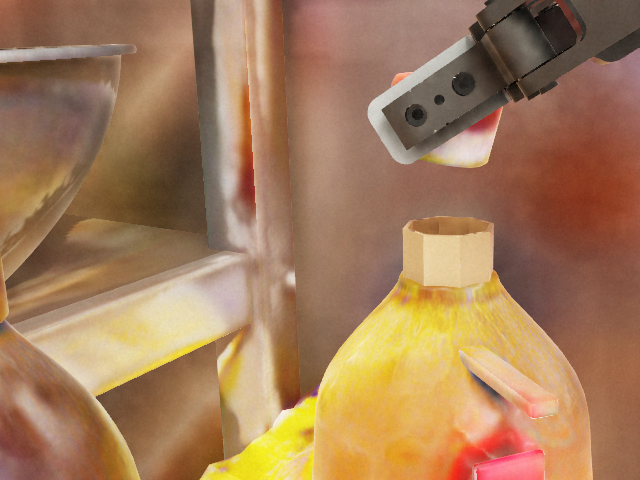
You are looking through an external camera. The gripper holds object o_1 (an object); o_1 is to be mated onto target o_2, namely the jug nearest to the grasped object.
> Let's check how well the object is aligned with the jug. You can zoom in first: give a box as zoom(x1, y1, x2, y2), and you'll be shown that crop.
zoom(360, 50, 570, 260)
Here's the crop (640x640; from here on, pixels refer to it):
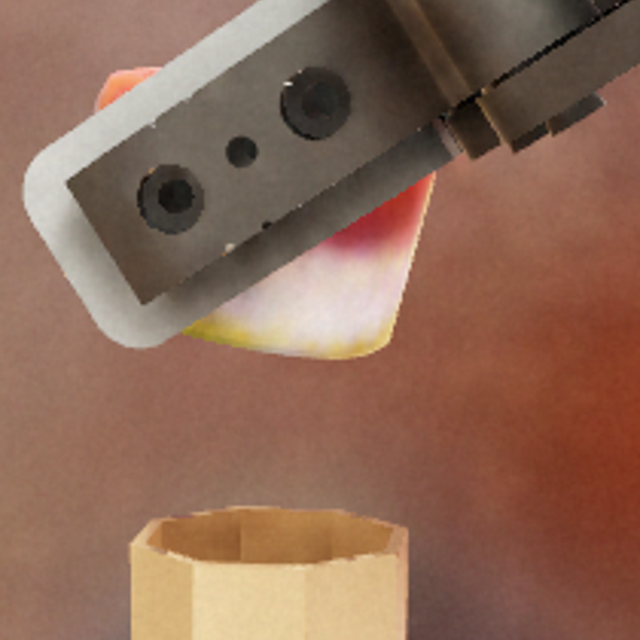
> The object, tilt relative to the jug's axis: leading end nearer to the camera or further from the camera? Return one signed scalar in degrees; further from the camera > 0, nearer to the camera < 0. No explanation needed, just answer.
+4
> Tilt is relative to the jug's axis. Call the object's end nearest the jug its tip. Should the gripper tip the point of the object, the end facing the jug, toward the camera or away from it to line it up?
Toward the camera
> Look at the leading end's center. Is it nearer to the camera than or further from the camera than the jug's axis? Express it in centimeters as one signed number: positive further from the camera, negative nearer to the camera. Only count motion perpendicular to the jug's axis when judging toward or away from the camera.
+0.14
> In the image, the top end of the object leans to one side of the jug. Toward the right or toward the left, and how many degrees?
Toward the right, 14°
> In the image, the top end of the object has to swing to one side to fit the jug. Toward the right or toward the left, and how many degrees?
Toward the left, 14°
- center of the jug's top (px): (269, 535)
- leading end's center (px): (221, 308)
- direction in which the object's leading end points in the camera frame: [-0.20, 0.92, 0.34]
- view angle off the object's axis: 78°
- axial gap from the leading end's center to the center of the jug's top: 2.45 cm
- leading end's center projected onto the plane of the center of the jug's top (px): (222, 532)
